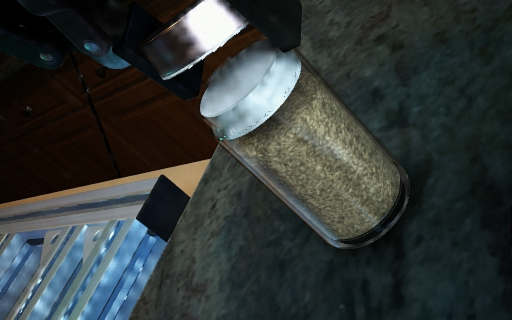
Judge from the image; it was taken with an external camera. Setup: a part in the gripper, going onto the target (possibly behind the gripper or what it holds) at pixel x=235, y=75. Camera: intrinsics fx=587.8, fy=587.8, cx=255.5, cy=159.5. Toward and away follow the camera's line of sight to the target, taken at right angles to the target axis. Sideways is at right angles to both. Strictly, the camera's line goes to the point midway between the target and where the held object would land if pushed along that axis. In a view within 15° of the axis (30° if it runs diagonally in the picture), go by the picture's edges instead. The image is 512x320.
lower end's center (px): (213, 42)
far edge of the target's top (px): (222, 61)
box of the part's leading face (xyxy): [163, 5, 265, 80]
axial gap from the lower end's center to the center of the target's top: 11.3 mm
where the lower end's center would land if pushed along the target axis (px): (234, 64)
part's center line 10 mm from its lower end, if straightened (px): (194, 22)
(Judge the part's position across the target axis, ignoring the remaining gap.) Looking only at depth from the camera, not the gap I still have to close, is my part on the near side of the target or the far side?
It's on the far side.
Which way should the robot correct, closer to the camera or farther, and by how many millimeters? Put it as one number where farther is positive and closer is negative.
-8.3 mm
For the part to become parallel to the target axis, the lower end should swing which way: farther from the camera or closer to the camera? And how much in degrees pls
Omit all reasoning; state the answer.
10.8 degrees farther
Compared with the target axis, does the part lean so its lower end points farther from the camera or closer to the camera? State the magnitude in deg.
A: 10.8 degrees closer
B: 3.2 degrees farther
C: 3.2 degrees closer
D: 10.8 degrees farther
A
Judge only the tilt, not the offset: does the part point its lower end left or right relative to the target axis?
left
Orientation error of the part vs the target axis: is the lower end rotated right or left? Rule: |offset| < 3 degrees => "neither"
left
